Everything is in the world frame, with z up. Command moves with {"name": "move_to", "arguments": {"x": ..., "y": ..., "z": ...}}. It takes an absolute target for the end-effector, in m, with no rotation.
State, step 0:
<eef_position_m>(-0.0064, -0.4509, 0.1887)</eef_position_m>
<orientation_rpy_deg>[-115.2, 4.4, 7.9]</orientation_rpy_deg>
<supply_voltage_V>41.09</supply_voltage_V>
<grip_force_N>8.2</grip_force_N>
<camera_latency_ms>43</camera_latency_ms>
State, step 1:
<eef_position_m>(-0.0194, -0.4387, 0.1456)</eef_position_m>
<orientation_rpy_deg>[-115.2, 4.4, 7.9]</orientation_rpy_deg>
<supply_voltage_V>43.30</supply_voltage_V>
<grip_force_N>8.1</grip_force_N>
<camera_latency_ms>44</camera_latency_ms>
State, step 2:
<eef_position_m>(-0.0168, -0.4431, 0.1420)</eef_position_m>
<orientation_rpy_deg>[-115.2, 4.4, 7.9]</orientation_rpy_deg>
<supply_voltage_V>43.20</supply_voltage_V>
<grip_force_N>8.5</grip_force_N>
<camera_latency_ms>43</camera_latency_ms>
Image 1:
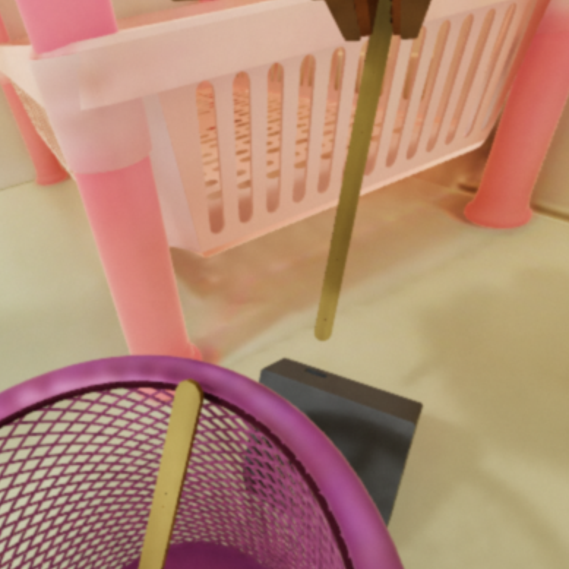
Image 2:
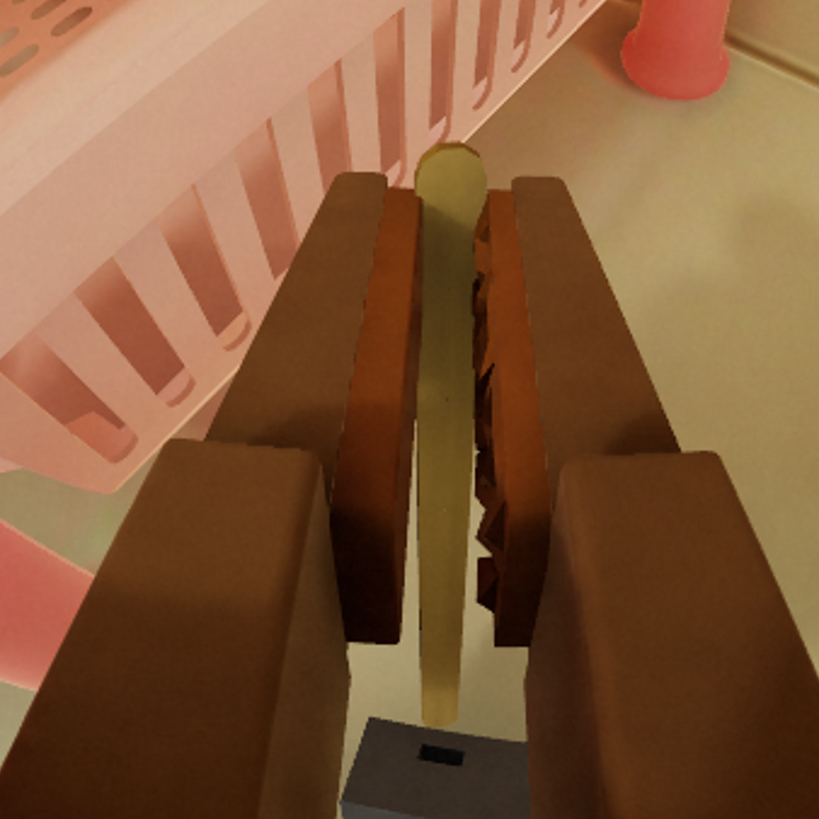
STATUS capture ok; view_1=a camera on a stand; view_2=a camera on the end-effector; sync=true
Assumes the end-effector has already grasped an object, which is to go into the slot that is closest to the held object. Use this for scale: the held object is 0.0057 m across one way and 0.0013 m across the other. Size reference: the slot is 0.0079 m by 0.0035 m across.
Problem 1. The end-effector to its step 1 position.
{"name": "move_to", "arguments": {"x": -0.0194, "y": -0.4387, "z": 0.1456}}
